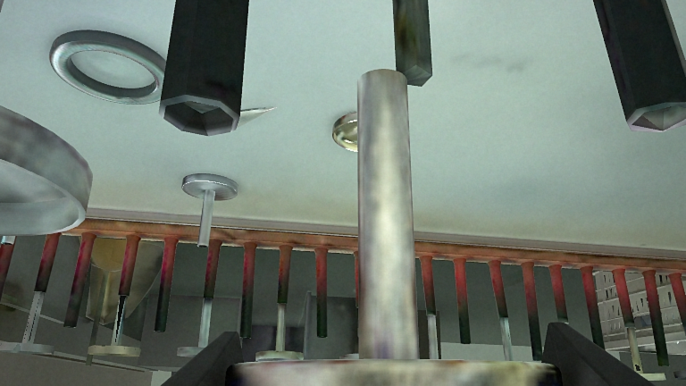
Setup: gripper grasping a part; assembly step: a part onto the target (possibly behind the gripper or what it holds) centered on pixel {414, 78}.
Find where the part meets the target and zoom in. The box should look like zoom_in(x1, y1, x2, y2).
zoom_in(300, 60, 440, 200)
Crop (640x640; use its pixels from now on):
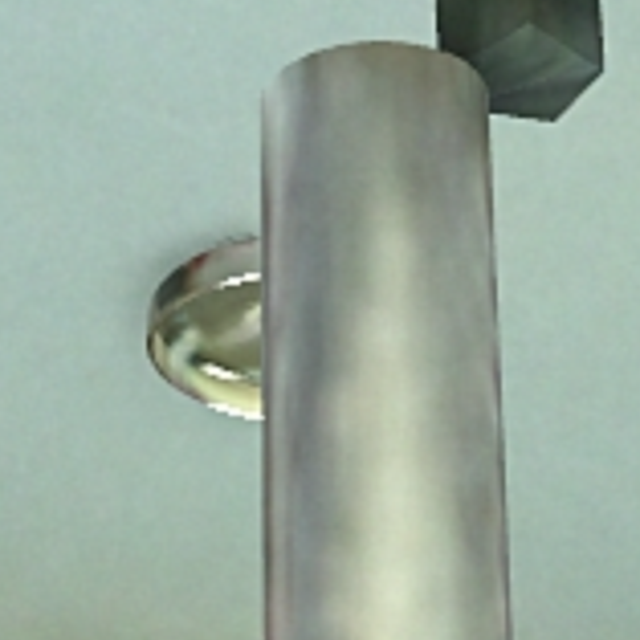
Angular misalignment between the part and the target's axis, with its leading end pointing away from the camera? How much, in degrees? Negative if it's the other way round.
-1
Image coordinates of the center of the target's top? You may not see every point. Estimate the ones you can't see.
(521, 86)
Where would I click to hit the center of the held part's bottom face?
(373, 105)
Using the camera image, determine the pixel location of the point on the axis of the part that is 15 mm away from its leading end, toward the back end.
(379, 355)
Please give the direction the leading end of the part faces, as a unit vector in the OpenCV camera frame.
[0.00, -0.94, 0.34]
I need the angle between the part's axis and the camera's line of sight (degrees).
58
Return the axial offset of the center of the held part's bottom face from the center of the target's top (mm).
1
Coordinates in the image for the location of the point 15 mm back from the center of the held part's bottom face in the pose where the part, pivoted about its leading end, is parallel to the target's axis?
(372, 353)
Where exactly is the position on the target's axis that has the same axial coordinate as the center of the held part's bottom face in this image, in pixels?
(521, 101)
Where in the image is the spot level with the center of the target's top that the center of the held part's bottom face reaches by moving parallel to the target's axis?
(373, 90)
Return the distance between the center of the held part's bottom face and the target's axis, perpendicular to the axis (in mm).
8
